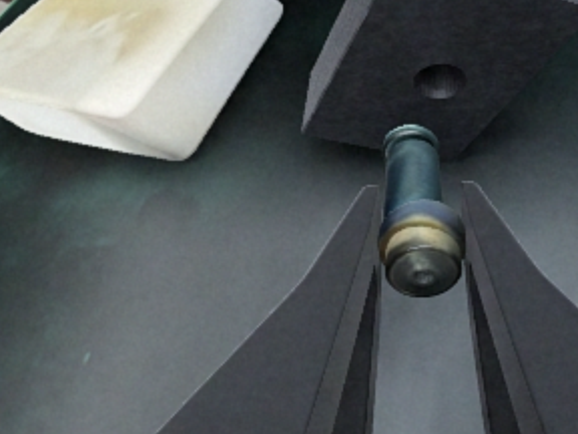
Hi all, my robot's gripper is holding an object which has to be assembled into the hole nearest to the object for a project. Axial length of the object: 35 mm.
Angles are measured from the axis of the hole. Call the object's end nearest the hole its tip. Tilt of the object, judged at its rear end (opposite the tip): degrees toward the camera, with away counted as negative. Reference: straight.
16°
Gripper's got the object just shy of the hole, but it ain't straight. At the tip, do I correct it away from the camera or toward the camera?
Toward
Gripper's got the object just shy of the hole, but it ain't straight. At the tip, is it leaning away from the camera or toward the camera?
Away
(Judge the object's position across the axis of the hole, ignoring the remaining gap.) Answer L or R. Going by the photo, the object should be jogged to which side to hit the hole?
R
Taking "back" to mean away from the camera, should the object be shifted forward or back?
back
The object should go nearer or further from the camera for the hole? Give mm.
Further, 3.3 mm.
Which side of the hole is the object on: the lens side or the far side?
the lens side
